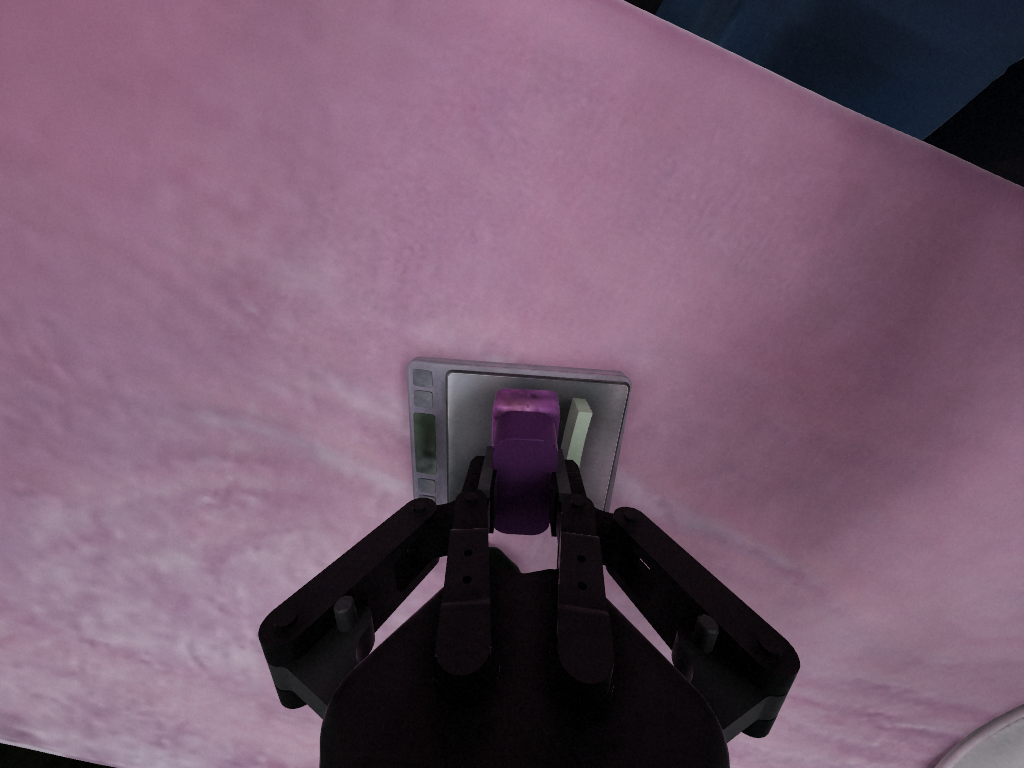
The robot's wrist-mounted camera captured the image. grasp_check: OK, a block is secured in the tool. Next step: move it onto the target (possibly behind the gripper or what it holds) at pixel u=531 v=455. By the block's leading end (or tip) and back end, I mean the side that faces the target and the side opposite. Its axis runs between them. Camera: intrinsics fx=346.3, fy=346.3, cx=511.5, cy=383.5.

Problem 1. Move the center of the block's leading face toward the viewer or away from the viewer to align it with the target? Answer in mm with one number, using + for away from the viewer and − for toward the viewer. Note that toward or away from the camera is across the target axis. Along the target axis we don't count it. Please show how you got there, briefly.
Leading end at (523, 437), target at (531, 455)
Gap along the axis ≈ 7.8 mm
Pushed straight on, it lands at (523, 430)
Its miss has a component of 25.0 px toward the viewer
Scale that way ≈ 1.51 px/mm
Offset = 25.0 / 1.51 = 16.6 mm
So: 16.6
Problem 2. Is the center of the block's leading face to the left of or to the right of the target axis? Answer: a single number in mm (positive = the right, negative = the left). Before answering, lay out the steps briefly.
Leading end at (523, 437), target at (531, 455)
Gap along the axis ≈ 7.8 mm
Pushed straight on, it lands at (523, 430)
Its miss has a component of 6.5 px to the left
Scale that way ≈ 1.71 px/mm
Offset = 6.5 / 1.71 = 3.8 mm
So: -3.8
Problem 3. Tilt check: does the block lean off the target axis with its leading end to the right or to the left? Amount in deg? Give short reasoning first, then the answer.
Leading end at (523, 437)
30 mm back along its center line: (523, 475)
If it were straight, that would be at (525, 467)
The difference has a component of 2.1 px to the left
At about 2.1 px/mm, that's 2.1 / 2.1 = 1.0 mm
Its back end leans asin(1.0 / 30) = 2° that way, so its leading end points to the right
So: right, 2°
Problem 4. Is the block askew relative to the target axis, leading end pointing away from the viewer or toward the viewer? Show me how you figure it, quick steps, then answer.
Leading end at (523, 437)
30 mm back along its center line: (523, 475)
If it were straight, that would be at (525, 467)
The difference has a component of 8.4 px away from the viewer
At about 1.79 px/mm, that's 8.4 / 1.79 = 4.7 mm
Its back end leans asin(4.7 / 30) = 9° that way, so its leading end points toward the viewer
So: toward
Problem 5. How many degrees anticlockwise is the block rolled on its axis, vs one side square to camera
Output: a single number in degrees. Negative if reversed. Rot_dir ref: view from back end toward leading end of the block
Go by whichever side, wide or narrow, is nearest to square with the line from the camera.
-3
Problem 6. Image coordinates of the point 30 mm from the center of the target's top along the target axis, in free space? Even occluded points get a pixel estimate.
(534, 486)
